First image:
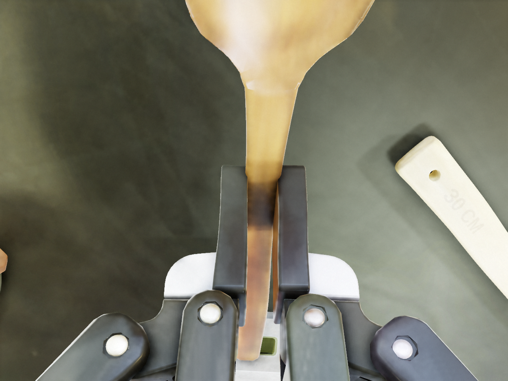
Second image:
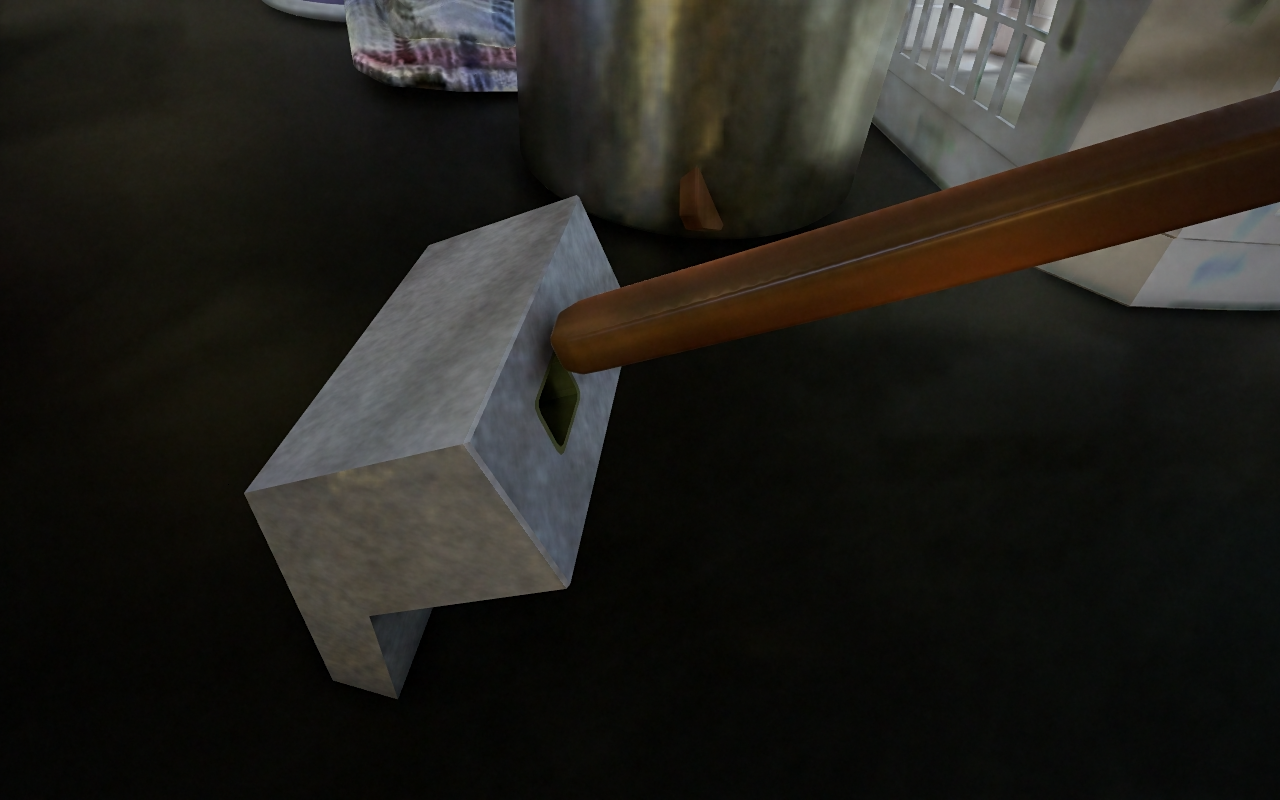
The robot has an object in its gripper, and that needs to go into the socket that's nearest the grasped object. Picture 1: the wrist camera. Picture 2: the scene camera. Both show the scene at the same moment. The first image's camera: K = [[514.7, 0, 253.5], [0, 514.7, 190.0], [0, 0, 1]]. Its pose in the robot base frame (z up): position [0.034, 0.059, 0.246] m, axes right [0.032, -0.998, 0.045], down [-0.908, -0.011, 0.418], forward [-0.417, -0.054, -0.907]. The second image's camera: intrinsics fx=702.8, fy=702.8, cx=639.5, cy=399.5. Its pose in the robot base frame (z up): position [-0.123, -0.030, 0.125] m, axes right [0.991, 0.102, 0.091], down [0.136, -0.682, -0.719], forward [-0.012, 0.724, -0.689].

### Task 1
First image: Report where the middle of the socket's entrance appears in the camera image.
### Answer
[261, 345]

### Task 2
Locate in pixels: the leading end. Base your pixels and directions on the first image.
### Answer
[247, 354]

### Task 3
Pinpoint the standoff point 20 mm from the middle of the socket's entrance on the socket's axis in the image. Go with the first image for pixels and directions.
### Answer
[264, 328]

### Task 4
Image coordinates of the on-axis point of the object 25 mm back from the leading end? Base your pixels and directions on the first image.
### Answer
[249, 332]

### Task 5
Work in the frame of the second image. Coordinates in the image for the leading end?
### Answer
[559, 342]

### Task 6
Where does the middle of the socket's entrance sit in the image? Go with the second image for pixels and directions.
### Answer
[559, 399]

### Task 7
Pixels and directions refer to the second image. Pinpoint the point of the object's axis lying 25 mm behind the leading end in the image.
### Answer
[726, 299]

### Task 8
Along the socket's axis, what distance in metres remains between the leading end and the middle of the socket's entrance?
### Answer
0.0011 m

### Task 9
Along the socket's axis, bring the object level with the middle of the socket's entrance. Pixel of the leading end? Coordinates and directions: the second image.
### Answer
[553, 343]

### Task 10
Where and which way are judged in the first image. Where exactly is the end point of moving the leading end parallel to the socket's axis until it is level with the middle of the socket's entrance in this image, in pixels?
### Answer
[247, 355]

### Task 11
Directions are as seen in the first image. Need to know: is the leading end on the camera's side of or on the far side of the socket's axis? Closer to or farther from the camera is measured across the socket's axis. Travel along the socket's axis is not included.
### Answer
Camera's side

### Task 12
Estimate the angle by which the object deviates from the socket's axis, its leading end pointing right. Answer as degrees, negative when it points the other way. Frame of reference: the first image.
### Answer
+0.1

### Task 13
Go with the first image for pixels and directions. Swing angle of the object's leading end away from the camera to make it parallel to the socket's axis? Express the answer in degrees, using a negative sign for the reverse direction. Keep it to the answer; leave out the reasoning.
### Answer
+0.8
